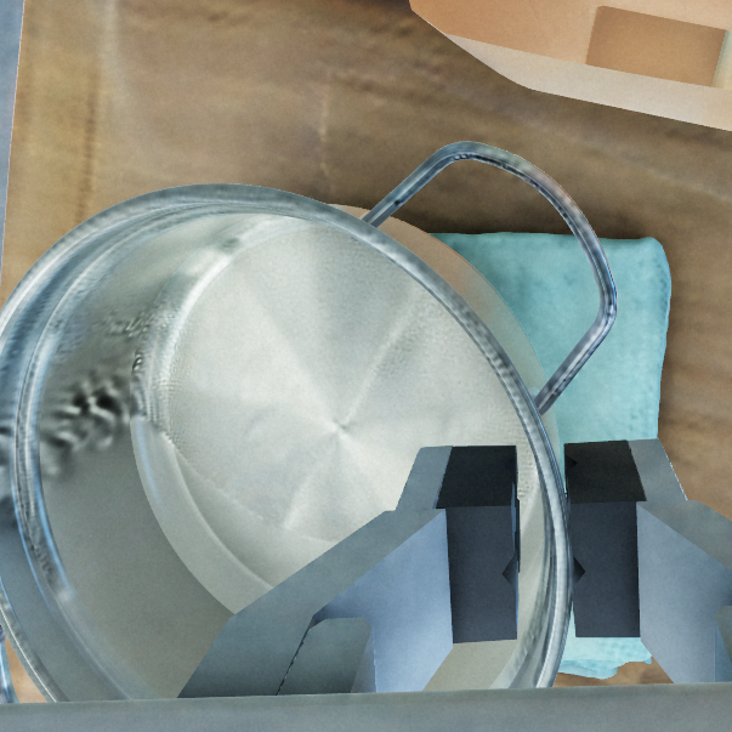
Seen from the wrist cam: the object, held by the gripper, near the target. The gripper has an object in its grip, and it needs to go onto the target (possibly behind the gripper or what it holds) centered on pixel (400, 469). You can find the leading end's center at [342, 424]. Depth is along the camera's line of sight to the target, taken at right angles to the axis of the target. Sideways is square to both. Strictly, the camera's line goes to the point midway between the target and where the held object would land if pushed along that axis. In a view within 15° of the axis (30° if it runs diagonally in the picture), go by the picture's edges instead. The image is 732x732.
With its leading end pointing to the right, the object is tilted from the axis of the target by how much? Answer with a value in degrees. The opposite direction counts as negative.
7
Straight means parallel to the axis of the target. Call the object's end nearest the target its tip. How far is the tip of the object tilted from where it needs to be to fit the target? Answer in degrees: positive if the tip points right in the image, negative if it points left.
+7°
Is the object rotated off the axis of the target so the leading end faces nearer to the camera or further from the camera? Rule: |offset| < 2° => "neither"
neither
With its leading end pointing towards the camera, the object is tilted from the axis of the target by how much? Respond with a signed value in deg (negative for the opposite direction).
-1
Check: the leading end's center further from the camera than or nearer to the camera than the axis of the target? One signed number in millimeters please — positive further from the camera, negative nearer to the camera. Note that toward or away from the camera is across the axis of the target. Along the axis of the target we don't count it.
-8.6
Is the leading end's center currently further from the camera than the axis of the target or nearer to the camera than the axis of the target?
nearer
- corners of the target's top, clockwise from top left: [140, 223], [665, 233], [649, 706], [187, 658]
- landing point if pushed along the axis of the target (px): [359, 402]
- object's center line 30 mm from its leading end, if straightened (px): [251, 542]
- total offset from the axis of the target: 17.4 mm
